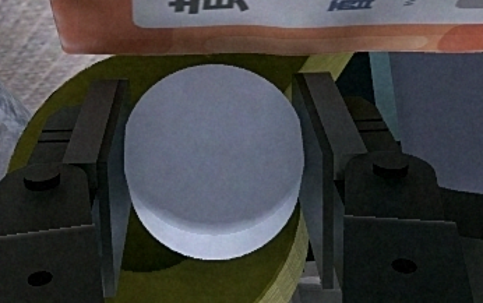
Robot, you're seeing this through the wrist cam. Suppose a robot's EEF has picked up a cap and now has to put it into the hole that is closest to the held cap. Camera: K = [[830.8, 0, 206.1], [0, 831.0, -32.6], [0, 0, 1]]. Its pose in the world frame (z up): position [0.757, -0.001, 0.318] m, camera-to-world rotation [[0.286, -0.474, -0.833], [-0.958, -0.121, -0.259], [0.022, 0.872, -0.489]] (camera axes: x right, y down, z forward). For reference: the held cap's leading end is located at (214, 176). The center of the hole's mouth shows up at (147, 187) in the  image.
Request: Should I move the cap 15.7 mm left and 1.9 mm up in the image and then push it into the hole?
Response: No. Swing the cap's rear end 7.5 deg left and 8.3 deg down in the image, pivoting on its leading end. Then make that move, and guide it straight in.
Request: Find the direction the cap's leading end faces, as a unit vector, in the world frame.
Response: [-0.94, -0.30, 0.14]
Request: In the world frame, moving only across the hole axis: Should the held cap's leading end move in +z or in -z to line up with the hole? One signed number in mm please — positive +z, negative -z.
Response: -2.3
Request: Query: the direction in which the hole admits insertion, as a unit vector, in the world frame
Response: [-0.90, -0.43, 0.00]
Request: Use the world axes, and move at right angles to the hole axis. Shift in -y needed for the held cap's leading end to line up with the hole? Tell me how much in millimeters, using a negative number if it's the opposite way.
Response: -14.2
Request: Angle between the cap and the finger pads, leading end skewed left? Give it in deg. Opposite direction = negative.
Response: -0.2
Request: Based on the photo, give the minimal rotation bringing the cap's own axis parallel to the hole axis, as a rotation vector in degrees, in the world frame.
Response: [3, -7, 8]
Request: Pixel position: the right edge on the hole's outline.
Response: (227, 184)
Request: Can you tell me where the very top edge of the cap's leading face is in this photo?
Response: (214, 100)
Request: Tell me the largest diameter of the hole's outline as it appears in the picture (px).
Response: 166 px
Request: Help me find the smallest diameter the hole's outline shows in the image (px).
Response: 153 px
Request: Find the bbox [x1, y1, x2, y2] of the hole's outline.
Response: [69, 110, 227, 272]
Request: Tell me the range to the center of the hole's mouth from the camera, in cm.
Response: 17.6 cm
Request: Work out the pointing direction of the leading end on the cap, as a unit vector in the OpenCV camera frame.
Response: [0.02, 0.61, 0.79]
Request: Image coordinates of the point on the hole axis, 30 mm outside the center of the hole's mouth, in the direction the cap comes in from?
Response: (110, 143)
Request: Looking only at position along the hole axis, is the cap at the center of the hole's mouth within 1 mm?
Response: No
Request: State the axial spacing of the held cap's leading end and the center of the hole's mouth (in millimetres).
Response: 13.6 mm
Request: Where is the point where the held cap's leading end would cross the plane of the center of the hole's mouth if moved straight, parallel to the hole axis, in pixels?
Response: (224, 194)
